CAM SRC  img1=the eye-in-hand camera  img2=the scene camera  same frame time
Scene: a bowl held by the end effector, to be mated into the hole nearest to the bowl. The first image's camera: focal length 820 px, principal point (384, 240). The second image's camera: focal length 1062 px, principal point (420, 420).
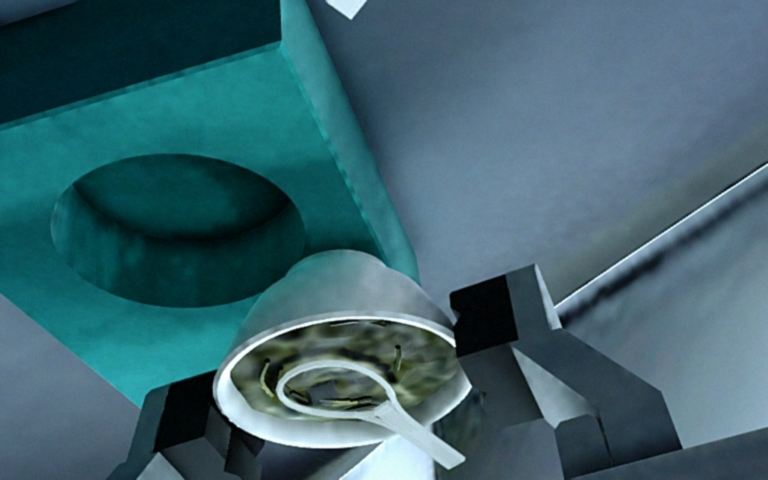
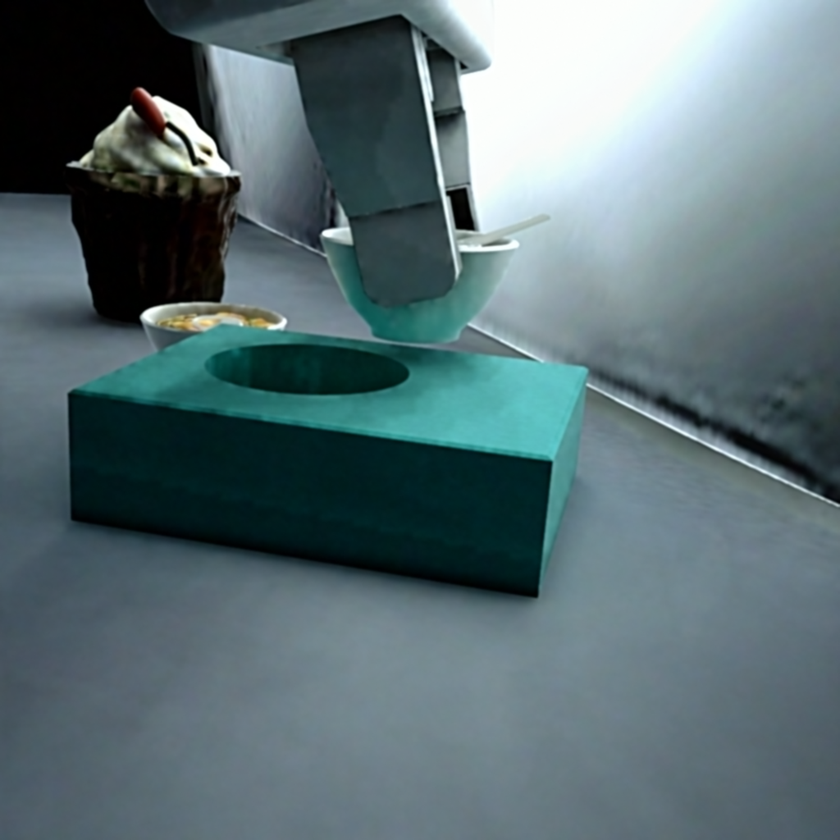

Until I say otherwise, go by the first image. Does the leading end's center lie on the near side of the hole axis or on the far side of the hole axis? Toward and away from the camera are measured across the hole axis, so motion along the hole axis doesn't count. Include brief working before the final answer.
The first image: leading end at (337, 283), hole at (181, 239)
The second image: leading end at (415, 335), hole at (308, 367)
Let g be the gap along the axis, d the offset away from the first image's camera, and s the offset to the right in the first image
s ≈ 27.0 mm
In the first image it looks 6.2 mm out along the axis: 0.79 g + 0.61 d - 0.07 s = 6.2
In the second image it looks 8.2 mm out along the axis: 0.97 g - 0.16 d + 0.19 s = 8.2
Solving: g = 4.4 mm, d = 7.6 mm
=> far side

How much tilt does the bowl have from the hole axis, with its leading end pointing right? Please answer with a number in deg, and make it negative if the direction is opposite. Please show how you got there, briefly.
Leading end at (337, 283)
20 mm back along its center line: (345, 380)
If it were straight, that would be at (345, 382)
The difference has a component of 0.5 px right
At about 6.02 px/mm, that's 0.5 / 6.02 = 0.1 mm
Its back end leans asin(0.1 / 20) = 0° that way
=> 0

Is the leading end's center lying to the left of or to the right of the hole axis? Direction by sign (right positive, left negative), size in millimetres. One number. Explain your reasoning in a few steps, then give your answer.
Leading end at (337, 283), hole at (181, 239)
Gap along the axis ≈ 4.5 mm
Pushed straight in, it lands at (335, 263)
Its miss has a component of 153.3 px right
Scale that way ≈ 5.68 px/mm
Offset = 153.3 / 5.68 = 27.0 mm
=> 27.0
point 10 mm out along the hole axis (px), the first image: (178, 287)
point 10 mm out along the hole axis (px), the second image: (309, 320)
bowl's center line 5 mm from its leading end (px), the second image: (416, 313)
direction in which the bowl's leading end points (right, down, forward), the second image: [-0.04, 0.96, 0.27]
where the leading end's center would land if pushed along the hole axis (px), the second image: (413, 354)

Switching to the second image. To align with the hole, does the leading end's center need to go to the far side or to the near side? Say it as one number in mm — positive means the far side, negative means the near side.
-16.7
